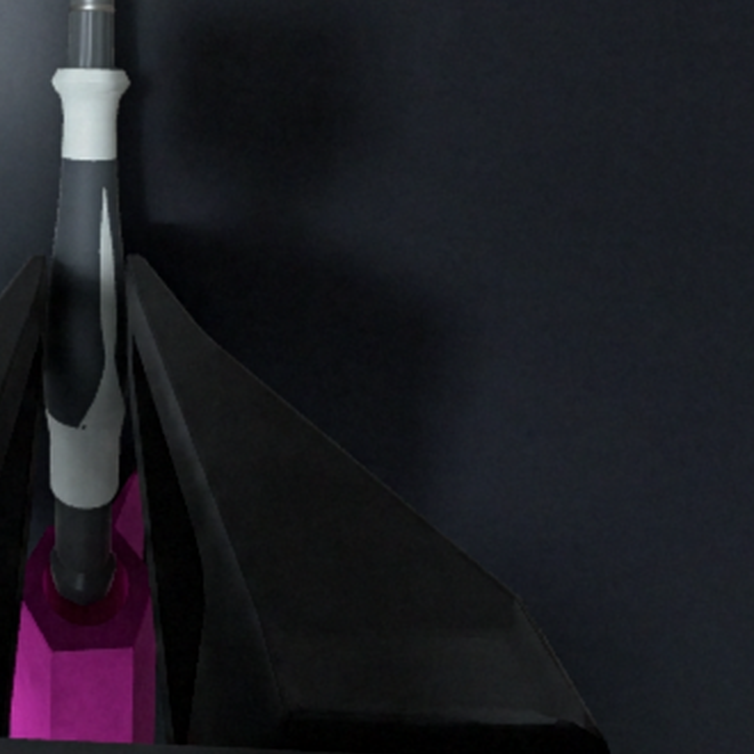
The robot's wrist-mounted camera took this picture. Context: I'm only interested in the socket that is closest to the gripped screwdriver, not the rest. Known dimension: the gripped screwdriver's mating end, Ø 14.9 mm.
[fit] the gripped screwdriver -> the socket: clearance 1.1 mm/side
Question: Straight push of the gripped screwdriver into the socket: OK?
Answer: No. Tilt the gripped screwdriver's tail end 4° toward the camera, pivoting on its leading end. Then push it straight in.

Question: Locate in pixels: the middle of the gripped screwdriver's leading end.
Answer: (82, 575)

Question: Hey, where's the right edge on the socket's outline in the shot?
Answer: (128, 583)

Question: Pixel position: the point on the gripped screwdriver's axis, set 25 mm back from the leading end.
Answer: (84, 448)

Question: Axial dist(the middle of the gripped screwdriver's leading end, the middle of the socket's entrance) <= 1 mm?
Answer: yes

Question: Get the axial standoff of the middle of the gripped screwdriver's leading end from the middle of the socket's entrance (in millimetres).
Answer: 1 mm

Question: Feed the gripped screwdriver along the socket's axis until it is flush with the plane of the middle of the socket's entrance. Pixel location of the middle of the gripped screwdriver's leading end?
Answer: (82, 578)
